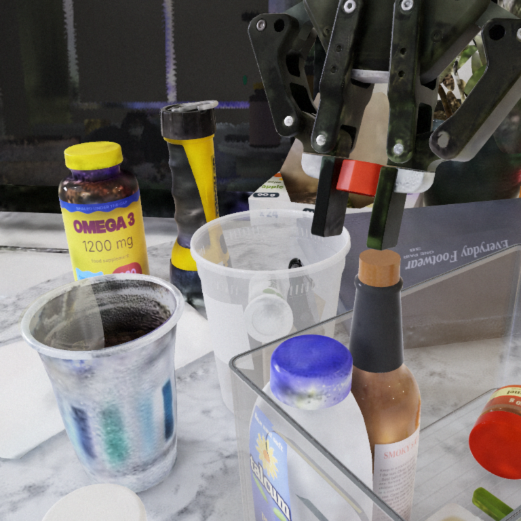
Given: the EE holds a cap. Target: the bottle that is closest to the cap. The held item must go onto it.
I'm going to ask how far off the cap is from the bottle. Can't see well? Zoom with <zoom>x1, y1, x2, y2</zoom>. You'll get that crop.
<zoom>290, 110, 450, 270</zoom>
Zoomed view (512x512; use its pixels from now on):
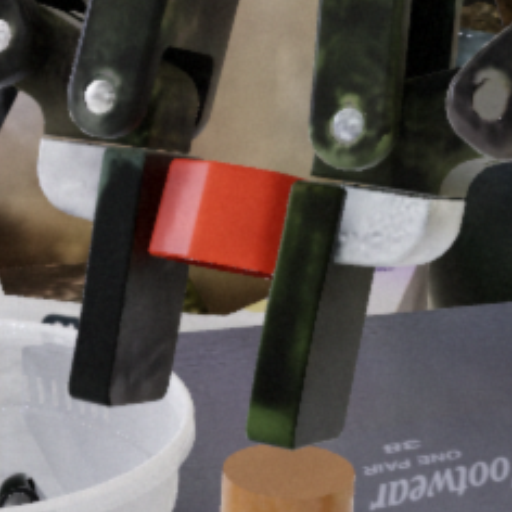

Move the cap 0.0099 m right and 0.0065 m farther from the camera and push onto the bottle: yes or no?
No. Tilt the cap's back end 9 deg left and 22 deg closer to the camera, pivoting on its lower end. Then make that move, and guide it straight on.
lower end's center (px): (230, 269)
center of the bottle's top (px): (288, 469)
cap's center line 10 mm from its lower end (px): (244, 201)
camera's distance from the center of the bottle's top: 30.6 cm
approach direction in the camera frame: [0.04, 0.90, 0.43]
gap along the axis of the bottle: 0.0346 m
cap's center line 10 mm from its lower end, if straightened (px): (233, 203)
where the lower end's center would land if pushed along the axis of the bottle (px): (222, 485)
